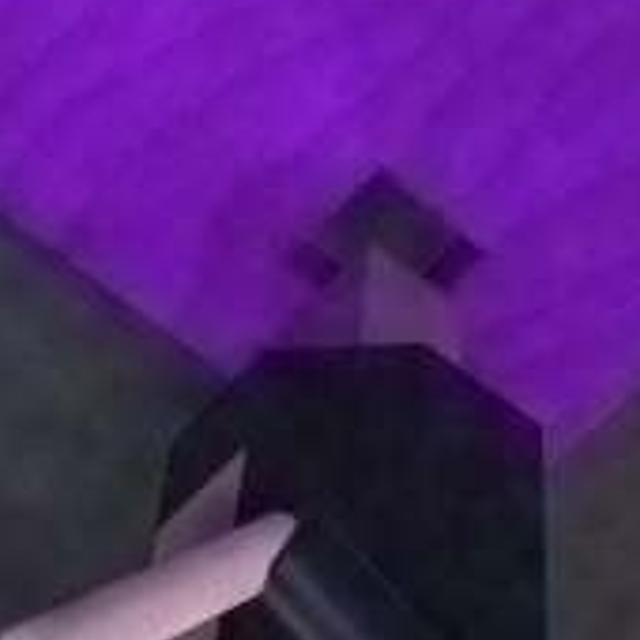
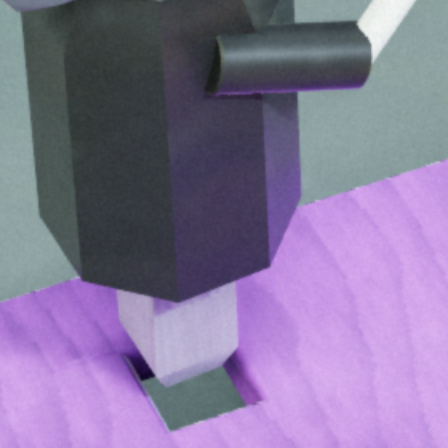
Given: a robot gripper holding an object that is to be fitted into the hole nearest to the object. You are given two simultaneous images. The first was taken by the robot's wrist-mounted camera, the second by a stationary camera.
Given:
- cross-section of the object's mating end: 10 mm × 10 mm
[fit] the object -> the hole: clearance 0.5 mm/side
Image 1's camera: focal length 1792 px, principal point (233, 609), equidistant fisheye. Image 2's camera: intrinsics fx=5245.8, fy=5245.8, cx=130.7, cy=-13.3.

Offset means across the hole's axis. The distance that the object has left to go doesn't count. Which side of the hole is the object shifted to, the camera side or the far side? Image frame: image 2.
The far side, 1.1 mm.
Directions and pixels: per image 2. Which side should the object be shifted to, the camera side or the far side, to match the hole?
The camera side, 1.1 mm.
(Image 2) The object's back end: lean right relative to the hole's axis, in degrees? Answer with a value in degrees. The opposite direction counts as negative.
-5
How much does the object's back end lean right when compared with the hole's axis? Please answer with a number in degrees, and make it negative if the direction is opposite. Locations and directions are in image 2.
-5
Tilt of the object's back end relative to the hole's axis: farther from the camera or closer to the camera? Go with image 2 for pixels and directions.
farther
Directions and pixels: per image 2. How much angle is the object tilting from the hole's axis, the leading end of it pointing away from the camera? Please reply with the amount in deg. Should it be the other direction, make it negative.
-2
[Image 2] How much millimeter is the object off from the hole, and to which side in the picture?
1.8 mm to the left
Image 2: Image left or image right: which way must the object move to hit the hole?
Image right
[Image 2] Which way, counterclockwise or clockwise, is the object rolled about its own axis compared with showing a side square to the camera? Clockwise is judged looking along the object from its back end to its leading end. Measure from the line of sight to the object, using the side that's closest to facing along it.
counterclockwise
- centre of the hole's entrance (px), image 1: (383, 256)
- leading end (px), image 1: (378, 289)
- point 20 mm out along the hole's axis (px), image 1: (372, 392)
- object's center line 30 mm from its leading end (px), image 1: (358, 544)
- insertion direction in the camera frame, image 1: [0.11, -0.65, 0.75]
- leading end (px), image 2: (180, 356)
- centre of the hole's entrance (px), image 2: (195, 375)
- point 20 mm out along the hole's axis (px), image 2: (203, 257)
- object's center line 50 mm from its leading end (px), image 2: (159, 36)
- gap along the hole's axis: 1.7 mm
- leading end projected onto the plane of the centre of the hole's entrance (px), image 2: (179, 366)
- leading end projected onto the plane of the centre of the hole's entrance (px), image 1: (379, 278)
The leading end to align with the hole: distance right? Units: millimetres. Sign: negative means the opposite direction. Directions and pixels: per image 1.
+0.2
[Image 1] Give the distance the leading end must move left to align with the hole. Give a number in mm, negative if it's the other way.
-0.2
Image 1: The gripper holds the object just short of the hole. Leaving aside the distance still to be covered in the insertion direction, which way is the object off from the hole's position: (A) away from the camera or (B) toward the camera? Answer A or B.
A
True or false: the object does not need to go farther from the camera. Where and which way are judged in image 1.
True
